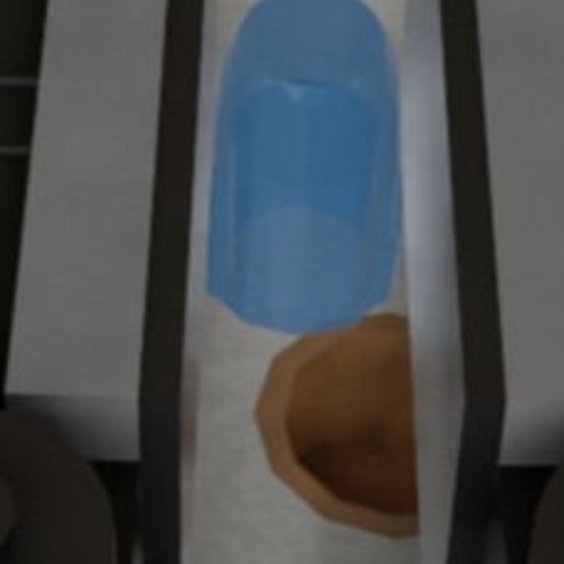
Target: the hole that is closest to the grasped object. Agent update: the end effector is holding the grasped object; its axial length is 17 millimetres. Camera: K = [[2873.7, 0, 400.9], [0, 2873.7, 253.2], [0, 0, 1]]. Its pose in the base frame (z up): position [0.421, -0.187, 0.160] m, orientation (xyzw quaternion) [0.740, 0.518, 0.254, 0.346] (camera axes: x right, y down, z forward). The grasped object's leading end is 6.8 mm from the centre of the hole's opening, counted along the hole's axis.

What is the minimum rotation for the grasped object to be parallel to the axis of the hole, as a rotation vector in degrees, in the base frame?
[1, 2, -5]
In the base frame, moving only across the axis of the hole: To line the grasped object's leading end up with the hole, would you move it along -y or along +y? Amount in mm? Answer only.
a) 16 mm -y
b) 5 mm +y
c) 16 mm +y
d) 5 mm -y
b
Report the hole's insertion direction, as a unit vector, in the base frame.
[0.88, -0.47, 0.00]
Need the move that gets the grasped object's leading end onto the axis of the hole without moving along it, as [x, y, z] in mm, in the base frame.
[2.8, 5.3, 5.5]
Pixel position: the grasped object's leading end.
[298, 260]
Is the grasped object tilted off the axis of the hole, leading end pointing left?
No
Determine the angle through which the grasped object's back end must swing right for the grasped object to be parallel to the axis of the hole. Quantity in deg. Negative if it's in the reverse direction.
5
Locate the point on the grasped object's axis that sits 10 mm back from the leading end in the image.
[306, 132]
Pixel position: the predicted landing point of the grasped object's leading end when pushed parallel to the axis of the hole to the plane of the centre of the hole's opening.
[284, 335]
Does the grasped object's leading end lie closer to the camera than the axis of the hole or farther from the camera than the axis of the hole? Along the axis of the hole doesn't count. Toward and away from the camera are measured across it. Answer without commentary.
Farther
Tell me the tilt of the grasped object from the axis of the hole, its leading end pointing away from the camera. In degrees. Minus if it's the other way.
-1
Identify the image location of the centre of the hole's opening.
[392, 422]
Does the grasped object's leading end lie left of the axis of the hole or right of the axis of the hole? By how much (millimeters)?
7 mm left
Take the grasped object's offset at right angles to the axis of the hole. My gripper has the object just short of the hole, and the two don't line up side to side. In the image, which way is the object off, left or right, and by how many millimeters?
Left, 7 mm
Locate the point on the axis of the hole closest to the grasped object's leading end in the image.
[410, 348]
